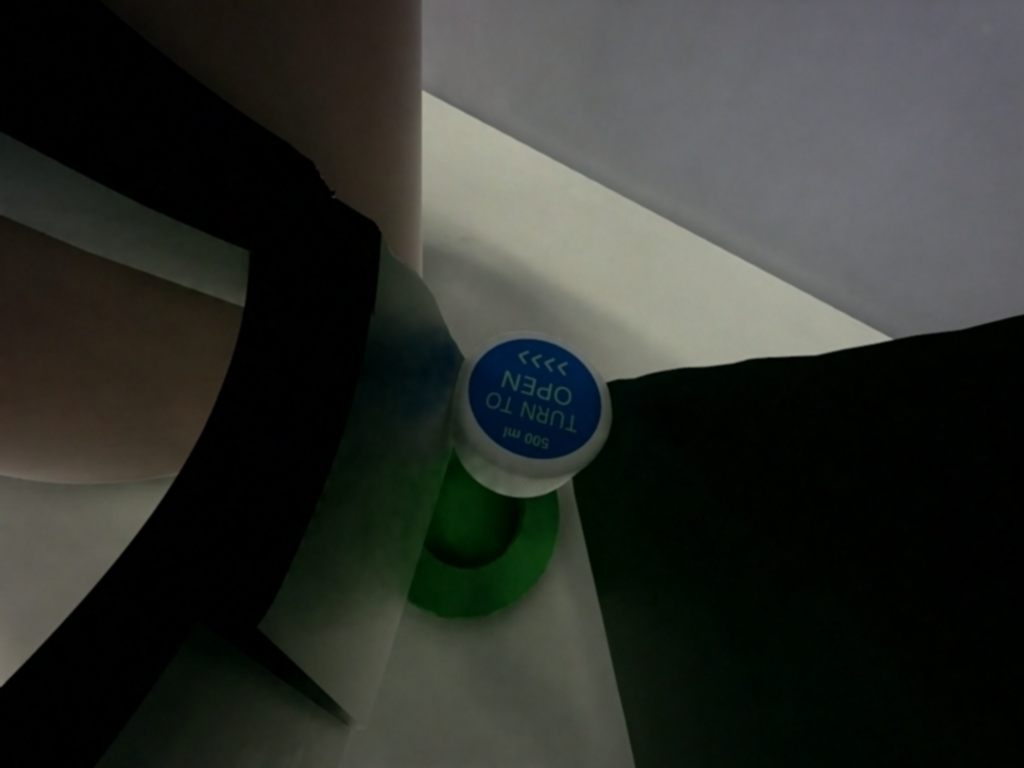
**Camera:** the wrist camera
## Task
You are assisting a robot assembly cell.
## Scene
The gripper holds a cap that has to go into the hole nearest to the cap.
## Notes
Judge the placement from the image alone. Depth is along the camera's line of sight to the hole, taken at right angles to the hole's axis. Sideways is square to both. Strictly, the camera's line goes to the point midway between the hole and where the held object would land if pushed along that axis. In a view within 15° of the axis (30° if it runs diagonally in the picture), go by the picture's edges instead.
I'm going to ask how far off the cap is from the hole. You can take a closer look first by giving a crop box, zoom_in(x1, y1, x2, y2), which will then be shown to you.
zoom_in(350, 270, 670, 590)
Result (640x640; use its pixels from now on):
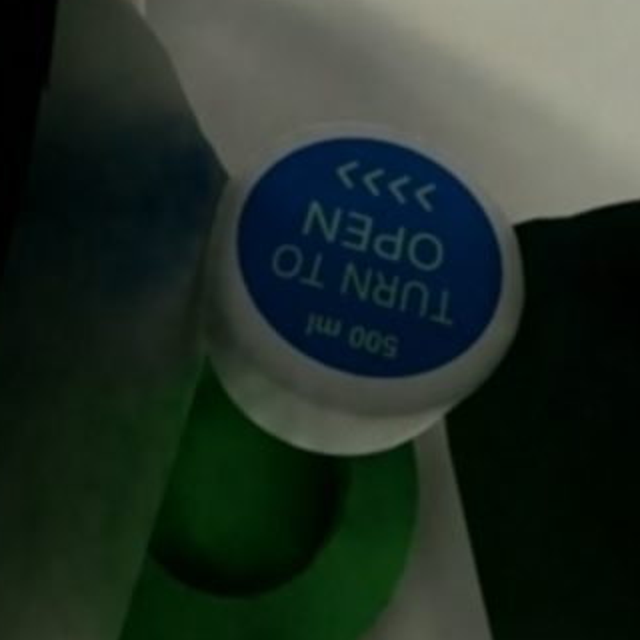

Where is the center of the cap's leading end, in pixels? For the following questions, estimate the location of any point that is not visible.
(339, 314)

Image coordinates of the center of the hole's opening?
(242, 467)

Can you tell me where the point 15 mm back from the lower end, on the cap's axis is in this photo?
(369, 252)

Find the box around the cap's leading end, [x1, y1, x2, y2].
[202, 200, 468, 455]

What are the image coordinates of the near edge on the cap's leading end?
(288, 443)

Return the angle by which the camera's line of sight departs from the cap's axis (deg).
25°

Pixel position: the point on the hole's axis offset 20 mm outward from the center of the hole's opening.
(254, 430)

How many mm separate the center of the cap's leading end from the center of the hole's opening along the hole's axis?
Unclear when looking along the axis: about 22 to 33 mm. A side view would help.

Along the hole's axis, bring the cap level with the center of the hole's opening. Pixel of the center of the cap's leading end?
(299, 399)

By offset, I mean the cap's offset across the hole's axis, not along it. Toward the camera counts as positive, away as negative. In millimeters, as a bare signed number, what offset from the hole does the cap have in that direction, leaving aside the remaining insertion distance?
-12

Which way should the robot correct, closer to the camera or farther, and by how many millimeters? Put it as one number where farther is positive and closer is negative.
-12 mm

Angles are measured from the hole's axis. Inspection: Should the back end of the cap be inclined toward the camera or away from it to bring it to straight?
The back end should be inclined 3° away from the camera.

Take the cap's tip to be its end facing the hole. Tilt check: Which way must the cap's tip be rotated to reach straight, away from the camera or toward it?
The tip must be rotated 3° toward the camera.

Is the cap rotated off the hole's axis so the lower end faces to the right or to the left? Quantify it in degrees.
0°

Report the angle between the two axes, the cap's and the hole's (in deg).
3°
